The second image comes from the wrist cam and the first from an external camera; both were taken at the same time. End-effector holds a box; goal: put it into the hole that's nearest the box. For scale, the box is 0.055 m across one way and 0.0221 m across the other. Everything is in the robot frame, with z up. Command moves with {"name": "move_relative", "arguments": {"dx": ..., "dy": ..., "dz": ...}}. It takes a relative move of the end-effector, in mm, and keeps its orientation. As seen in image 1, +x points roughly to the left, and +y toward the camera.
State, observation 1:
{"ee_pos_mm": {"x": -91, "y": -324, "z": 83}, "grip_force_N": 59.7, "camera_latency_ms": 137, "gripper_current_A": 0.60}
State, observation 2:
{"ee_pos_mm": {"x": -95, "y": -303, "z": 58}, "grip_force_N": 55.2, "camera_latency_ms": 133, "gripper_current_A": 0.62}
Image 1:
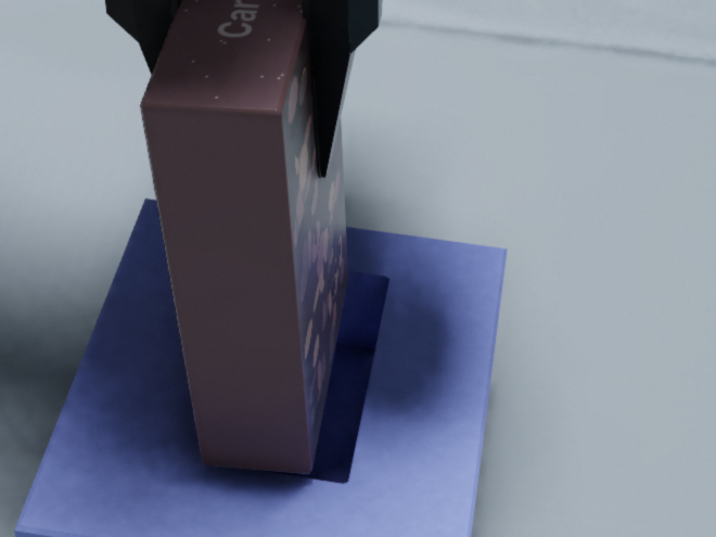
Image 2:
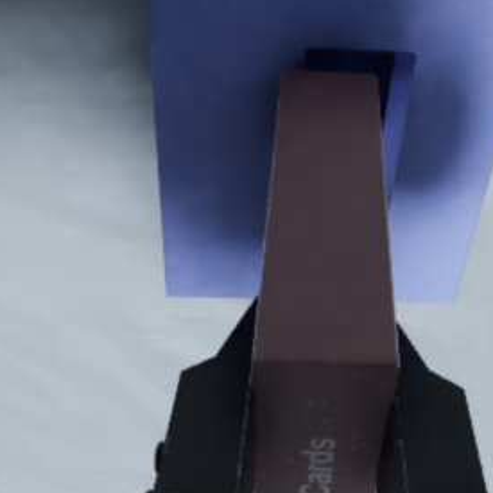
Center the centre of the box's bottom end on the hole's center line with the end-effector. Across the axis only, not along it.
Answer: {"name": "move_relative", "arguments": {"dx": -7, "dy": -2, "dz": 0}}

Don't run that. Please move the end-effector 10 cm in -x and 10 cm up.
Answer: {"name": "move_relative", "arguments": {"dx": -100, "dy": 0, "dz": 100}}
